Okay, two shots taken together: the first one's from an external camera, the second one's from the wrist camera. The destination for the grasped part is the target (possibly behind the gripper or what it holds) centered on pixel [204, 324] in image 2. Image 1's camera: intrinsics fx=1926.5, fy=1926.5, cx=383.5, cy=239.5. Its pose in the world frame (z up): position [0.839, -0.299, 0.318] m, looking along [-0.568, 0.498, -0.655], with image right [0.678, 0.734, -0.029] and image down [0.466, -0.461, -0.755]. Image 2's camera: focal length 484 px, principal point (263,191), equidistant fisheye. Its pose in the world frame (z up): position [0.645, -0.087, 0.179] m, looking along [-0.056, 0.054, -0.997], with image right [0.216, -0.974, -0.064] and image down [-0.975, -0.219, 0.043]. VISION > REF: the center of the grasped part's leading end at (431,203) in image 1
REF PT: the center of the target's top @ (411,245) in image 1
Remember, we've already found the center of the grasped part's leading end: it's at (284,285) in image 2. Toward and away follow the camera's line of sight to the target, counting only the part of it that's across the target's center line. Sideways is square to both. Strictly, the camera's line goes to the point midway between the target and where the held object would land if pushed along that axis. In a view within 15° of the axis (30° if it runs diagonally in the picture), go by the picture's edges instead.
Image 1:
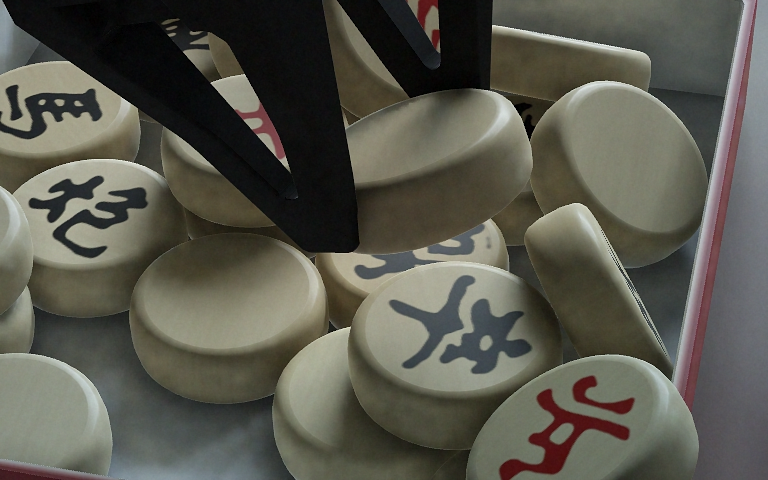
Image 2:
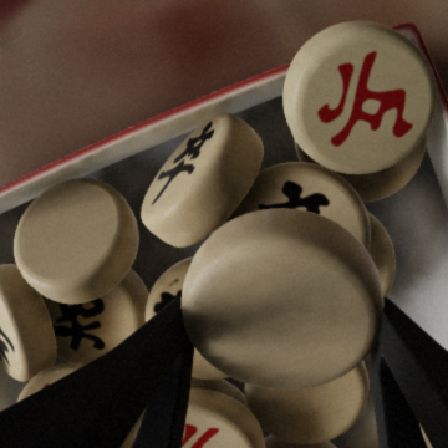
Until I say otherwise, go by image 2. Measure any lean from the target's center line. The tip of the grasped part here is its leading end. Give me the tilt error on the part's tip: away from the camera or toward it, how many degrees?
Toward the camera, 23°
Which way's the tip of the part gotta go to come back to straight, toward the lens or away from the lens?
Away
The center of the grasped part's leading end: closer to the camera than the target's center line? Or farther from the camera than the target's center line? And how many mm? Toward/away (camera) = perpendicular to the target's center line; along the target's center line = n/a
closer, 34.5 mm
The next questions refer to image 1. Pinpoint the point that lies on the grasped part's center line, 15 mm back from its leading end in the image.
(407,139)
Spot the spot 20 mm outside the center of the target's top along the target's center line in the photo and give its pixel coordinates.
(409,179)
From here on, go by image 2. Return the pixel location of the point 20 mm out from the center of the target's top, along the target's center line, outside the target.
(193,343)
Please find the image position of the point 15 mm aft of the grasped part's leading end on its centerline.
(280,326)
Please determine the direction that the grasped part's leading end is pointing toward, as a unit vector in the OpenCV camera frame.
[0.09, -0.44, 0.90]
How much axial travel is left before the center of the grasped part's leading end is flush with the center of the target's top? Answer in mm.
44.6 mm
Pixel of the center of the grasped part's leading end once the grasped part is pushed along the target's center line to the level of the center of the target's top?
(287,254)
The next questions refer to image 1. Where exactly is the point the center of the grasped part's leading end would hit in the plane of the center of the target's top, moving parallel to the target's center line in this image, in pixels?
(434,358)
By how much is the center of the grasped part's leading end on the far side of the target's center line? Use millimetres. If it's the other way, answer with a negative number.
-38.0
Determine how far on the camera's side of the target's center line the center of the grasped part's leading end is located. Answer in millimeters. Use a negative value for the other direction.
+38.0
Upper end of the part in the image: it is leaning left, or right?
left
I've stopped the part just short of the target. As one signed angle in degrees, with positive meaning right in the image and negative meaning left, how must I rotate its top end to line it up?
18°
